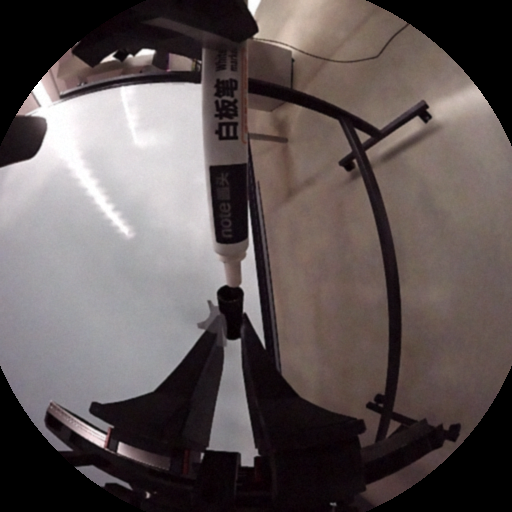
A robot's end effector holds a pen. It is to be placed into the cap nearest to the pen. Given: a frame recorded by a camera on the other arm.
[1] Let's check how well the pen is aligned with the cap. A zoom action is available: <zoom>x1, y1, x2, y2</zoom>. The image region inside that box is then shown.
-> <zoom>170, 260, 270, 360</zoom>
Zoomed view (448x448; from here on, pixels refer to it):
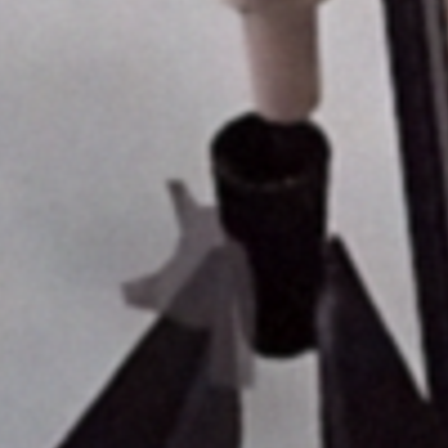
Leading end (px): (292, 153)
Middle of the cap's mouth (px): (269, 147)
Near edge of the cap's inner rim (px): (270, 183)
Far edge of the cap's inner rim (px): (269, 114)
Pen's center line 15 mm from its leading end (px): (281, 43)
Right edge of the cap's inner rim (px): (320, 146)
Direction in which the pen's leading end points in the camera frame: [0.00, 0.85, 0.53]
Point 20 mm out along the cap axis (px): (264, 3)
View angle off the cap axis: 47°
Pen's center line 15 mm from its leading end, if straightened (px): (290, 43)
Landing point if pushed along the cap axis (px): (292, 175)
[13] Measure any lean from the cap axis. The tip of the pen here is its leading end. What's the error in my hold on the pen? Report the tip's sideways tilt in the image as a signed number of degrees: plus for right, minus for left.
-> 3°
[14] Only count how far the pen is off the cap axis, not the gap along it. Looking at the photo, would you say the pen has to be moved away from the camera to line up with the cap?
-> Yes
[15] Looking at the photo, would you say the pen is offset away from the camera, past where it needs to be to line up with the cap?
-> No
